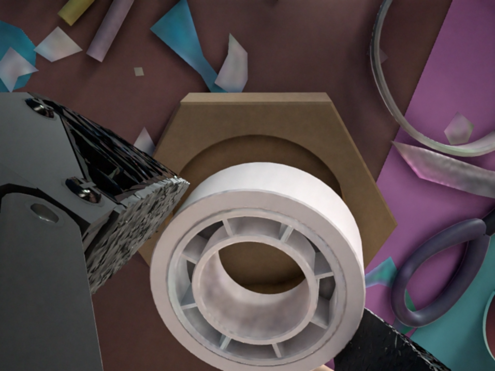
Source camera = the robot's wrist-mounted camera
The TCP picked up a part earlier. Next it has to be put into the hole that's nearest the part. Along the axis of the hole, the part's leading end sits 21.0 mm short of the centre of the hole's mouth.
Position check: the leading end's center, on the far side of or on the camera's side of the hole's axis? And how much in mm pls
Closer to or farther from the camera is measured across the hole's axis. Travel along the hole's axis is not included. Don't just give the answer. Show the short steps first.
Leading end at (265, 252), hole at (255, 223)
Gap along the axis ≈ 21.0 mm
Pushed straight in, it lands at (266, 222)
Its miss has a component of 2.2 px towards the camera
Scale that way ≈ 2.93 px/mm
Offset = 2.2 / 2.93 = 0.8 mm
So: 0.8 mm to the camera's side
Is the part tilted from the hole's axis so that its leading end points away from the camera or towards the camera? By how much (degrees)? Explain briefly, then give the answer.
Leading end at (265, 252)
20 mm back along its center line: (253, 291)
If it were straight, that would be at (264, 289)
The difference has a component of 2.4 px away from the camera
At about 3.7 px/mm, that's 2.4 / 3.7 = 0.6 mm
Its tail end leans asin(0.6 / 20) = 2° that way, so its leading end points towards the camera
So: 2° towards
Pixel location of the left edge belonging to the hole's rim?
(165, 219)
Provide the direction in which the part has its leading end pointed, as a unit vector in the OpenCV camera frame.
[0.17, -0.34, 0.92]
